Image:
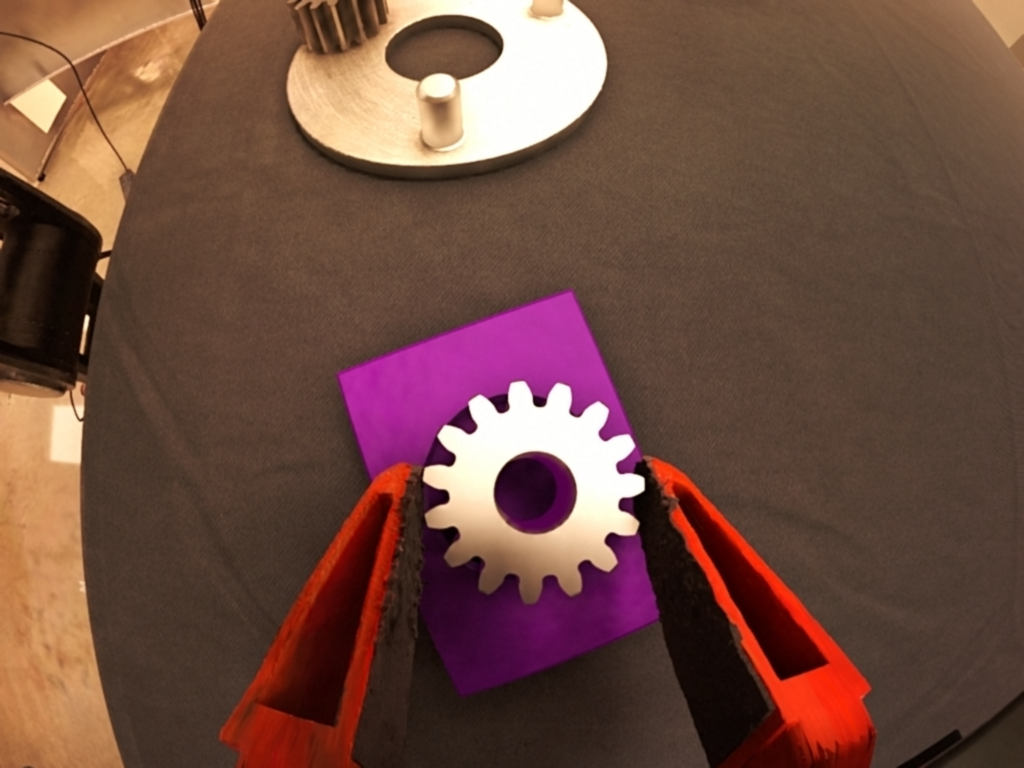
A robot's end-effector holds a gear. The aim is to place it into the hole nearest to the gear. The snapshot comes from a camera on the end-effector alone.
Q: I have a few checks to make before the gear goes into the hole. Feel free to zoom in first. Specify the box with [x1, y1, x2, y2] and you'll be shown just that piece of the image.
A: [240, 240, 650, 650]
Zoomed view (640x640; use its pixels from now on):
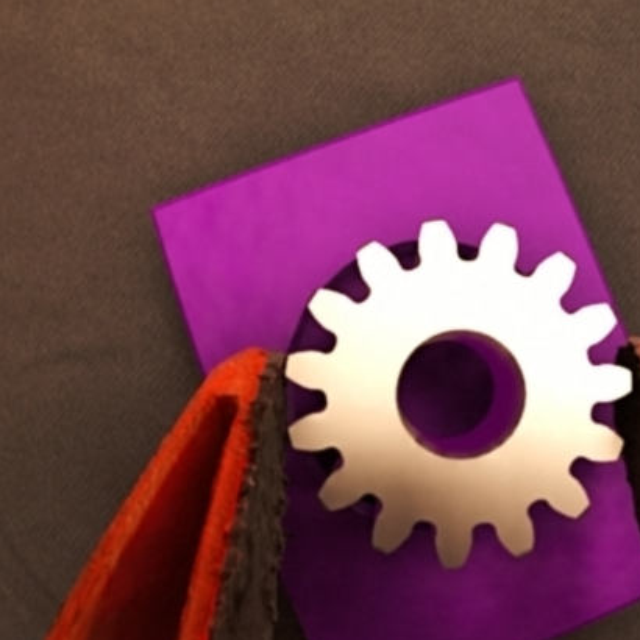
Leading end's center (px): (445, 389)
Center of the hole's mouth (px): (430, 385)
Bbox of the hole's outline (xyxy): [283, 241, 573, 529]
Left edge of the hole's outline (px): (282, 383)
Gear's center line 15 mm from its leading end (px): (453, 391)
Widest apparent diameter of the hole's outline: 291 px
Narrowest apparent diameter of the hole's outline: 287 px
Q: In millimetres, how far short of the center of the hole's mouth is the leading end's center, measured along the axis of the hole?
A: Can't tell exactly when looking along the axis: probably 0 to 7 mm. A look from the side would settle it.
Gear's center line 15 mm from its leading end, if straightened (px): (453, 392)
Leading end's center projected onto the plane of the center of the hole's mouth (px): (443, 388)
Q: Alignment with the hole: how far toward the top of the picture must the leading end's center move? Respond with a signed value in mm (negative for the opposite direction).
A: 0.5
